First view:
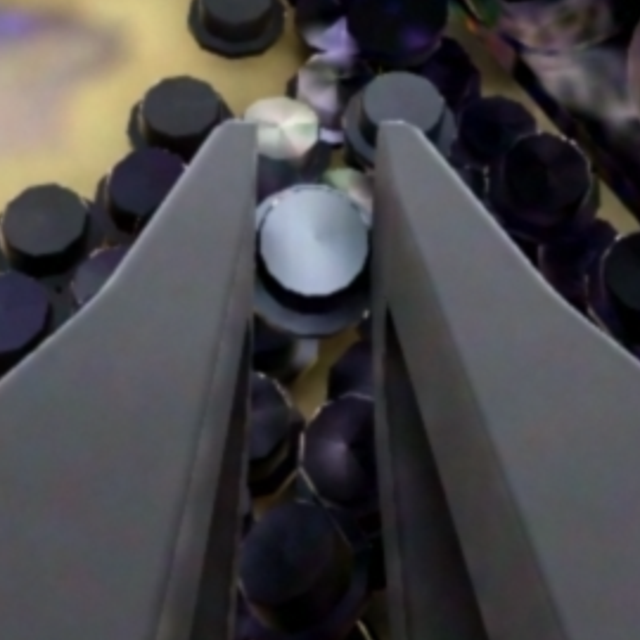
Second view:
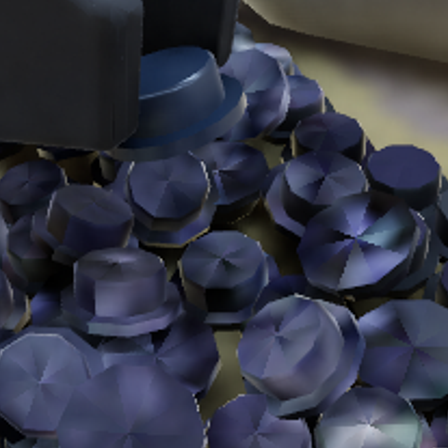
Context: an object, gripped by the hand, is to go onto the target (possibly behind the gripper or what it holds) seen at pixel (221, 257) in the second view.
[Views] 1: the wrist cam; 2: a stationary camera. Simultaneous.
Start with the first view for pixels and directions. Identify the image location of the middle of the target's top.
[241, 413]
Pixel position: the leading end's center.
[311, 262]
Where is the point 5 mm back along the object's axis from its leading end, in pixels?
[314, 240]
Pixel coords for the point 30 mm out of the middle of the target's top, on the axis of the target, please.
[248, 229]
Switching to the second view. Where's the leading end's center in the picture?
[173, 121]
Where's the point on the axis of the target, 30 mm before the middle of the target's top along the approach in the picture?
[187, 13]
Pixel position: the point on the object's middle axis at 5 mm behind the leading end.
[157, 70]
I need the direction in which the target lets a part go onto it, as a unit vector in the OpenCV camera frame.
[-0.03, 0.75, 0.66]
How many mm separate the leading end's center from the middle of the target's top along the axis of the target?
22.6 mm
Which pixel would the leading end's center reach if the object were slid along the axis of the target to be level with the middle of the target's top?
[205, 296]
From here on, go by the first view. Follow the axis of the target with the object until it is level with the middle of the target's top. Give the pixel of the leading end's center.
[299, 395]
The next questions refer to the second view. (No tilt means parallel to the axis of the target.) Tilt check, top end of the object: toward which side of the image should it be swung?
Right
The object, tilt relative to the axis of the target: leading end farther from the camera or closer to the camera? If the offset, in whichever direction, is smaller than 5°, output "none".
closer
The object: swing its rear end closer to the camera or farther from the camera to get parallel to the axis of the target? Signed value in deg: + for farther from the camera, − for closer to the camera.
-9
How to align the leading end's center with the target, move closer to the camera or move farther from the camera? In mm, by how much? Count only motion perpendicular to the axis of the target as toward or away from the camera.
5.4 mm farther
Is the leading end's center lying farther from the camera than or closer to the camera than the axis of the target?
closer
